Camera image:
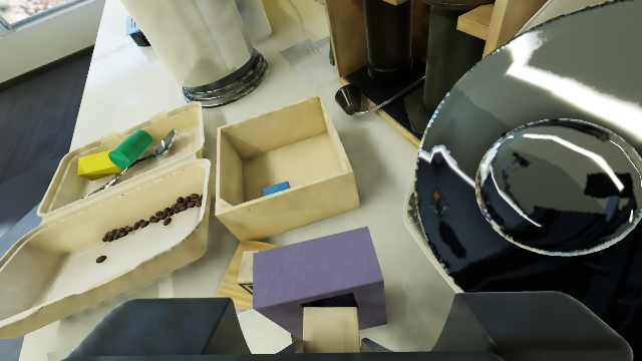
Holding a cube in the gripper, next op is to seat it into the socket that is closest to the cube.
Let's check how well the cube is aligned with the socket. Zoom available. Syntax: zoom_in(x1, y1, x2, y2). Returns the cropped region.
zoom_in(270, 241, 390, 361)
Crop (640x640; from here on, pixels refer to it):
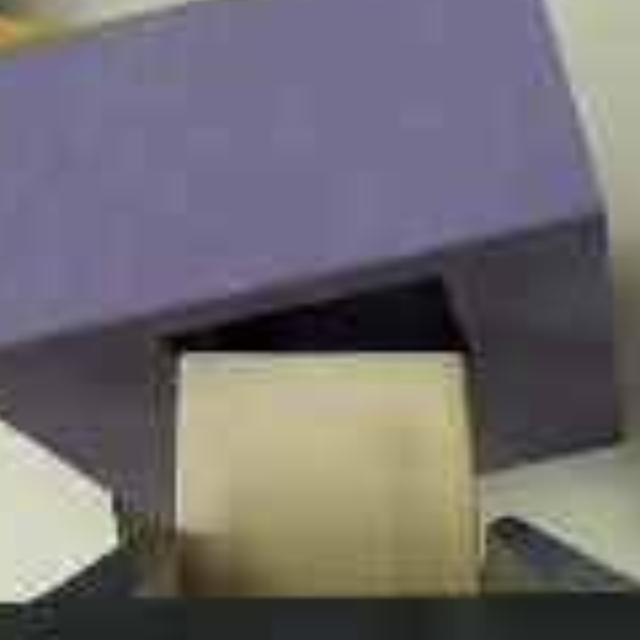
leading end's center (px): (319, 402)
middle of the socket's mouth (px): (325, 347)
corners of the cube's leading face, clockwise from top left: (180, 351), (464, 350), (439, 446), (192, 447)
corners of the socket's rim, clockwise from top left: (157, 337), (440, 274), (471, 355), (227, 409)
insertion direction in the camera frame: [-0.15, -0.75, 0.64]
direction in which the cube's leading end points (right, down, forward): [0.00, -0.72, 0.69]
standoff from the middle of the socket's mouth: 0.50 cm
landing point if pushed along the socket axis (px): (311, 354)
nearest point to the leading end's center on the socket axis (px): (333, 395)
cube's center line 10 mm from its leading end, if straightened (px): (335, 503)

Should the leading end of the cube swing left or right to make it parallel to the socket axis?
left

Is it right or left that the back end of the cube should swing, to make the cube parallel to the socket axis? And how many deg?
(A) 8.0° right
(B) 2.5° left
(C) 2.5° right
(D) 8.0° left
A

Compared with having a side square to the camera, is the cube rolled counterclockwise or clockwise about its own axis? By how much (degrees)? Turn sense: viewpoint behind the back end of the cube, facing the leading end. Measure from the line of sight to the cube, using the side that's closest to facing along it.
1.8° clockwise

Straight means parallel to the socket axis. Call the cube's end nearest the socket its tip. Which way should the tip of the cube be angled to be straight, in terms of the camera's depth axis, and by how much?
Toward the camera, 4.1°

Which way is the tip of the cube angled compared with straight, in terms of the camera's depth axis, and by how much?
Away from the camera, 4.1°

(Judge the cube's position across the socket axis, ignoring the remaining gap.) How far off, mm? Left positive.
1.6 mm

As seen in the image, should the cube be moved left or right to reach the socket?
Right

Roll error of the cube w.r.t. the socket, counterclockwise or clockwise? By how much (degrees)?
12.2° clockwise

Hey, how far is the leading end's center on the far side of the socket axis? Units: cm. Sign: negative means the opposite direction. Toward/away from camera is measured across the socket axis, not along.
0.17
